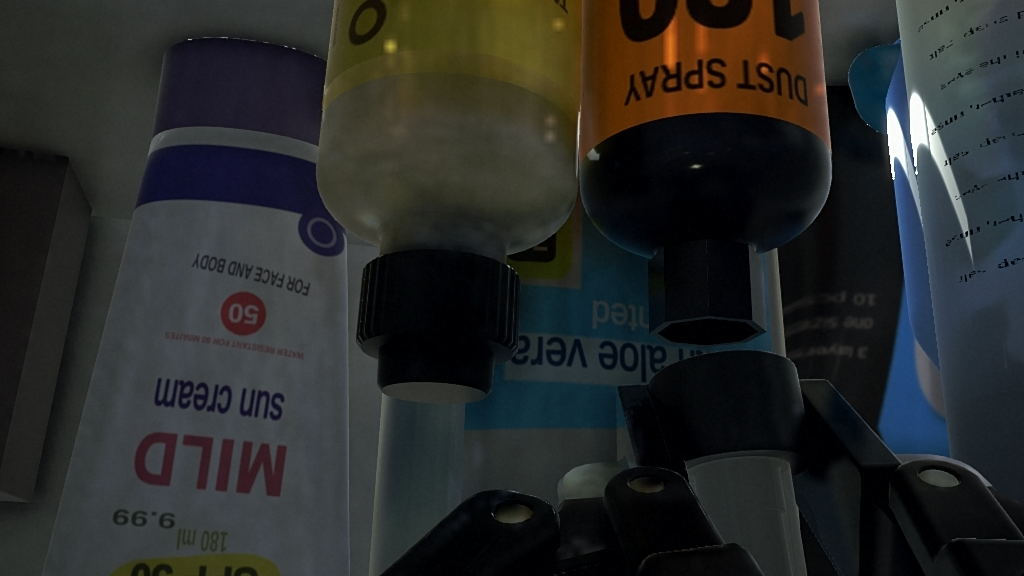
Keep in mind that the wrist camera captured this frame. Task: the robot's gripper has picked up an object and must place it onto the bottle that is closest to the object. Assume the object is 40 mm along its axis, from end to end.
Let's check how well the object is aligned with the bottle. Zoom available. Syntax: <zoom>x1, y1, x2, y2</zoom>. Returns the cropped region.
<zoom>570, 176, 970, 576</zoom>
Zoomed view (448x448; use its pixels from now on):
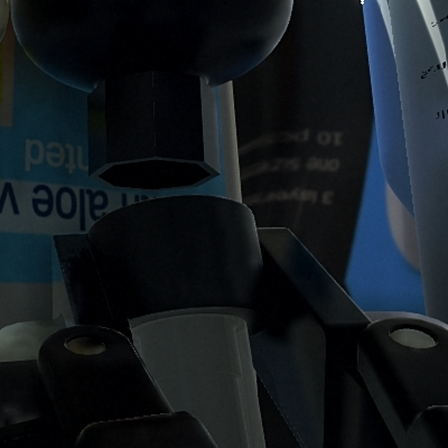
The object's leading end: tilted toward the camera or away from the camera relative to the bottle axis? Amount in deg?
away, 8°
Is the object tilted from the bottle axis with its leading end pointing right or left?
left
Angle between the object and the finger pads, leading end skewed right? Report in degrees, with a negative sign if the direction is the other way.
-1
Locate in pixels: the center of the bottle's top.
[153, 175]
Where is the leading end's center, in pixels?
[168, 224]
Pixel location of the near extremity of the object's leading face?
[166, 194]
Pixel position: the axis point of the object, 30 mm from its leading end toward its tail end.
[199, 417]
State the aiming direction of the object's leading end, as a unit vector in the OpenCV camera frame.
[-0.04, -0.89, 0.46]
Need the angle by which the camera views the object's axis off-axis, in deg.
70°
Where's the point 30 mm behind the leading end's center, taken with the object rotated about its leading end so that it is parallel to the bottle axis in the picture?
[177, 420]
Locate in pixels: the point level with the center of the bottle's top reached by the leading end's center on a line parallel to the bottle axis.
[166, 175]
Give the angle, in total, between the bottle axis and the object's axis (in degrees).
10°
